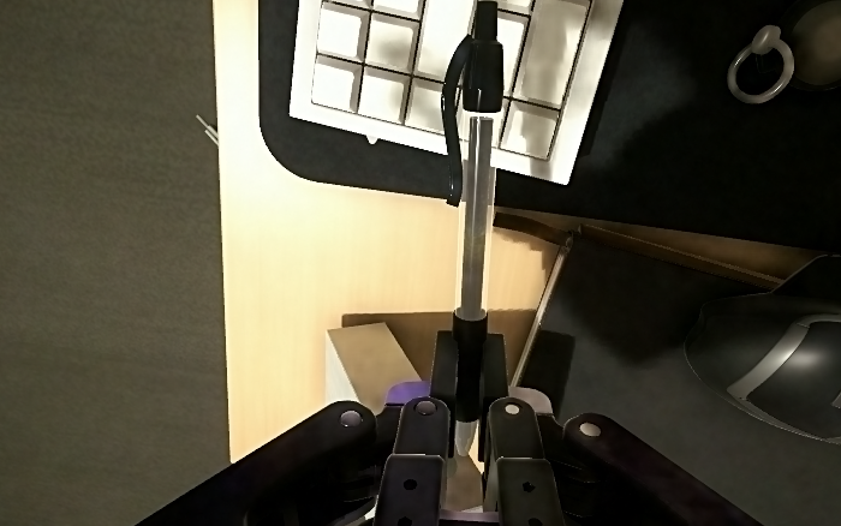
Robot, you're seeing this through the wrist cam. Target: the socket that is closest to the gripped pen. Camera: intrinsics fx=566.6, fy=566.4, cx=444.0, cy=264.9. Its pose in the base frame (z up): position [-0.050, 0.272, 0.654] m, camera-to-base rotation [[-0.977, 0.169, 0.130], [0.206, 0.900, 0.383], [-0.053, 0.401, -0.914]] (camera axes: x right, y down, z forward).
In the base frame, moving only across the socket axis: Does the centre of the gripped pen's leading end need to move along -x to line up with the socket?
No
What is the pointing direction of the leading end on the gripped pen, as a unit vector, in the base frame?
[0.23, 0.97, 0.01]
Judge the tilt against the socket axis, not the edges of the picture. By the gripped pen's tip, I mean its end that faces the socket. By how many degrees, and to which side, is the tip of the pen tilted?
4° to the right
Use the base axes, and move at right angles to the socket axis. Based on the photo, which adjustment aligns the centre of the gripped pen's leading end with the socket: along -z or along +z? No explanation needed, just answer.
-z
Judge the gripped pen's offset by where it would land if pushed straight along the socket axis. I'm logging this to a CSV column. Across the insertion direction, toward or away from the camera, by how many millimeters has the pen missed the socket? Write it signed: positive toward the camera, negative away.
2
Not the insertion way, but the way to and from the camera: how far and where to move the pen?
2 mm farther from the camera
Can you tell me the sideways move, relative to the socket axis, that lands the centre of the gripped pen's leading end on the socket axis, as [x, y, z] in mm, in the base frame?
[9.0, -2.8, -2.2]
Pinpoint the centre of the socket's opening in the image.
(434, 464)
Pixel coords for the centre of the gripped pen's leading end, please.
(463, 452)
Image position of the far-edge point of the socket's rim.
(437, 448)
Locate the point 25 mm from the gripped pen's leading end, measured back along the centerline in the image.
(466, 393)
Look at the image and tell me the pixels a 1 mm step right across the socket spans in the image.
2.8
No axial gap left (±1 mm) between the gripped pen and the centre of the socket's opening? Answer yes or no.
No
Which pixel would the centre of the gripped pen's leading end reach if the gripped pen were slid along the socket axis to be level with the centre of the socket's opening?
(460, 471)
